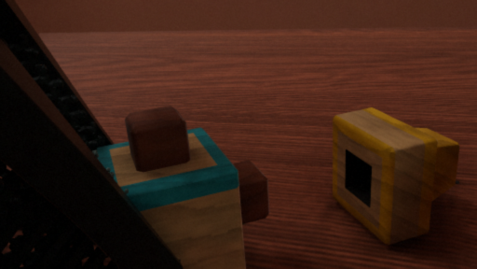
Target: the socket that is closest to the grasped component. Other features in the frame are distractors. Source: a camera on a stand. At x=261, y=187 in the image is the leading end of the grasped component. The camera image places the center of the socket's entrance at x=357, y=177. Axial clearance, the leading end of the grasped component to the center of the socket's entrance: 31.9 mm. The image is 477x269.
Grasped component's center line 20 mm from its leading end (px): x=193, y=204
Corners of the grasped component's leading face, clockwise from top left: x=251, y=157, x=269, y=176, x=272, y=219, x=254, y=197
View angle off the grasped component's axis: 72 degrees
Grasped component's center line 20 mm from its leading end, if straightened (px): x=193, y=204

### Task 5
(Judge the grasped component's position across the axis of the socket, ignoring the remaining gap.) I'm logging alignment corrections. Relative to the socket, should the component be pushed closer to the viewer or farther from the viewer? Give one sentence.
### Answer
It should be pushed farther from the viewer.

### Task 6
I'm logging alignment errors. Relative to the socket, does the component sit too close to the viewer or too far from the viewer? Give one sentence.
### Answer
It sits too close to the viewer.

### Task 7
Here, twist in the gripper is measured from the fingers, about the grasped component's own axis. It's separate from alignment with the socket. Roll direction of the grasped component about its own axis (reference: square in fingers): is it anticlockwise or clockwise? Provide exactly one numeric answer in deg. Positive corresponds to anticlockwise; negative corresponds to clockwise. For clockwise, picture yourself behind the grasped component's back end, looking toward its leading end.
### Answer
-1

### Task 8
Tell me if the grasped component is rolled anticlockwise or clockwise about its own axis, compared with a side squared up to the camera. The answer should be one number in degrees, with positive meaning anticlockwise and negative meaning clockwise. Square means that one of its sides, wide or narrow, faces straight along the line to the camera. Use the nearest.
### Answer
-30

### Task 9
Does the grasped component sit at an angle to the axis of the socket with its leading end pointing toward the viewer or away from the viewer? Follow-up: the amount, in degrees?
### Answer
0 degrees

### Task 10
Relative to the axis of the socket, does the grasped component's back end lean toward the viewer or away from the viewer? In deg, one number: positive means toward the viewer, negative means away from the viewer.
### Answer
0
